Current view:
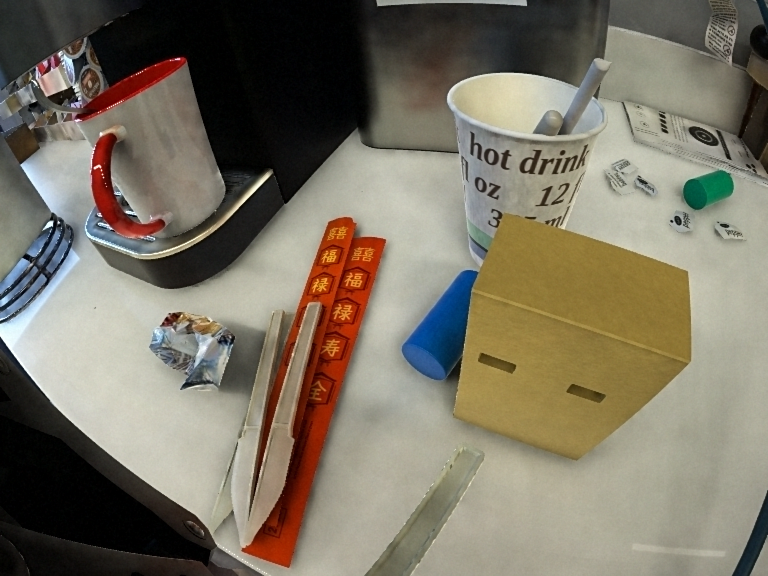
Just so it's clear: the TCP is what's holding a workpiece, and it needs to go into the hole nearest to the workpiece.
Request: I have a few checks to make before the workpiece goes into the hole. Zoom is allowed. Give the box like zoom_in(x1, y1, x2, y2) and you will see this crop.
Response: zoom_in(360, 266, 670, 576)
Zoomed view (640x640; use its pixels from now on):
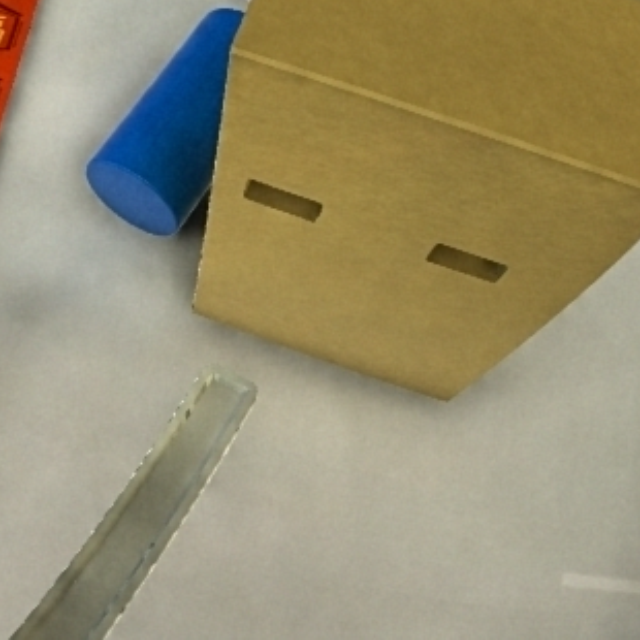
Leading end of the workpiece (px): (234, 376)
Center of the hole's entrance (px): (282, 200)
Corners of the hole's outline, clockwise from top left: (247, 177), (324, 204), (316, 223), (242, 197)
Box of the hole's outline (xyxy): [242, 177, 324, 223]
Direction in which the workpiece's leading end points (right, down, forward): [0.57, -0.65, 0.50]
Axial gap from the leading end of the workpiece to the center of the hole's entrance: 34.1 mm
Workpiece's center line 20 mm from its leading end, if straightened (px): (183, 493)

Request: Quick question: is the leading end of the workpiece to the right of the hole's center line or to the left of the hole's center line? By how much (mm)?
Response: 3.4 mm right

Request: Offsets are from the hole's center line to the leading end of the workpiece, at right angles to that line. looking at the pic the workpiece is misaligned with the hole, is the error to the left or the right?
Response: to the right

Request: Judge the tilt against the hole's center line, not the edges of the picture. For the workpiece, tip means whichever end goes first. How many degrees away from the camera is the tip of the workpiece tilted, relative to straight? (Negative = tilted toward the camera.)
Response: 2°

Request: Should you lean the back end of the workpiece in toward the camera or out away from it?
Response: away

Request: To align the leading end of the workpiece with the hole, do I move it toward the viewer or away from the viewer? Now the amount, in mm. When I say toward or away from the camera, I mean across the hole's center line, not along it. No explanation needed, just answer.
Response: 3.6 mm away

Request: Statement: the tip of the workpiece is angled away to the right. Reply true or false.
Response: true

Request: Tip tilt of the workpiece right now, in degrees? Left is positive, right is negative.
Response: -8°
